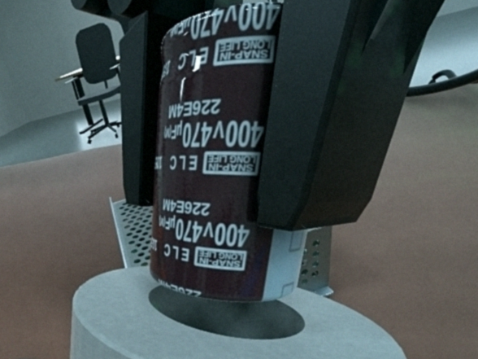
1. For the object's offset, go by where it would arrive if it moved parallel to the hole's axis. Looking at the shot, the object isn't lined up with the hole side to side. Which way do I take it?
Right

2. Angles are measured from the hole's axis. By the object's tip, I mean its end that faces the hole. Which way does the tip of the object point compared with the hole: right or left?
Right

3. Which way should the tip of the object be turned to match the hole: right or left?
Left

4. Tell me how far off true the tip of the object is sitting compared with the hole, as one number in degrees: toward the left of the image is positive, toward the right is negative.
-3.0°
